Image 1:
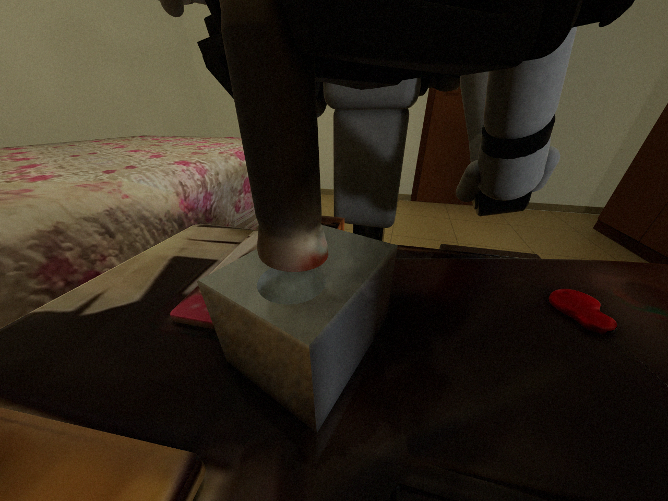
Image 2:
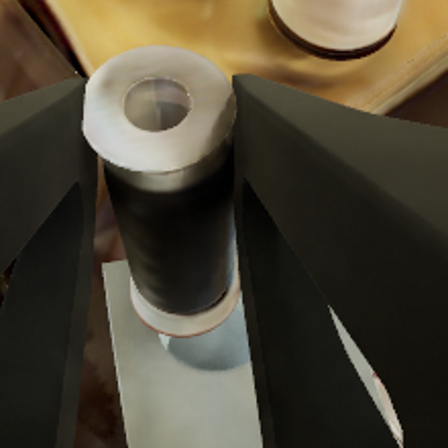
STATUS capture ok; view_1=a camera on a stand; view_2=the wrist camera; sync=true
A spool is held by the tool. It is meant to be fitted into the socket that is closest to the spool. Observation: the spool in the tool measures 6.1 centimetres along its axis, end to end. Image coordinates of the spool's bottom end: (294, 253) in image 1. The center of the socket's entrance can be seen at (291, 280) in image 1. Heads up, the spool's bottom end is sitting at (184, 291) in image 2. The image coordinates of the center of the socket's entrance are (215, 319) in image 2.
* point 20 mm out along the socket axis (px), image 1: (285, 228)
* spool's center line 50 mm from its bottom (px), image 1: (273, 28)
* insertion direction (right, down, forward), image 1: [0.00, 0.86, 0.51]
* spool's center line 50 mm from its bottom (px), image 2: (160, 157)
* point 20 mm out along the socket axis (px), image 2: (213, 286)
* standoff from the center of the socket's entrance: 13.9 mm
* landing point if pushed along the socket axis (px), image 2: (188, 313)
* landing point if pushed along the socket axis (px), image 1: (298, 290)

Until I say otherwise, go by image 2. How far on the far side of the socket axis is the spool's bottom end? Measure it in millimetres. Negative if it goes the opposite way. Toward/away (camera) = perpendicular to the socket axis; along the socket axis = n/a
2.1

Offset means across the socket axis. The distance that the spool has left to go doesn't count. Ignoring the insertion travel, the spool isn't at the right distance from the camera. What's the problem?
It's too far from the camera.

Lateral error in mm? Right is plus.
-5.3 mm

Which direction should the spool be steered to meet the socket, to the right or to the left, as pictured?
It should be steered to the right.
